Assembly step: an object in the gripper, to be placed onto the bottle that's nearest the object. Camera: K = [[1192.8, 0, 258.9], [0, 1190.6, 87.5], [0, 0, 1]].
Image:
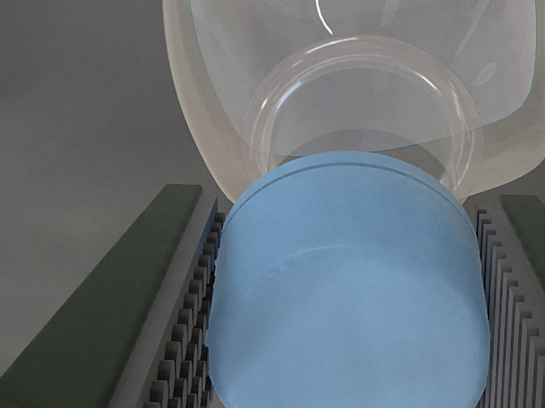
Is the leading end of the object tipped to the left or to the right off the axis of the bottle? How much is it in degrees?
left, 1°
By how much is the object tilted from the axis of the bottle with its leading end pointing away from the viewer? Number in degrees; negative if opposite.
-1
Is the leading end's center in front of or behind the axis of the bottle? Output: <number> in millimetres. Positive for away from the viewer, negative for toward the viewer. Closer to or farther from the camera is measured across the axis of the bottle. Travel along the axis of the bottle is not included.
1.7
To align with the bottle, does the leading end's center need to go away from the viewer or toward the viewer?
toward
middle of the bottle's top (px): (361, 149)
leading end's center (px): (347, 260)
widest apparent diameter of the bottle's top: 244 px
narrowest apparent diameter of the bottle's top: 211 px
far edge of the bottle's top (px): (359, 250)
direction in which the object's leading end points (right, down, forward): [0.07, -0.47, 0.88]
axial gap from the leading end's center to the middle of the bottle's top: 24.4 mm
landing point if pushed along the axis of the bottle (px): (349, 159)
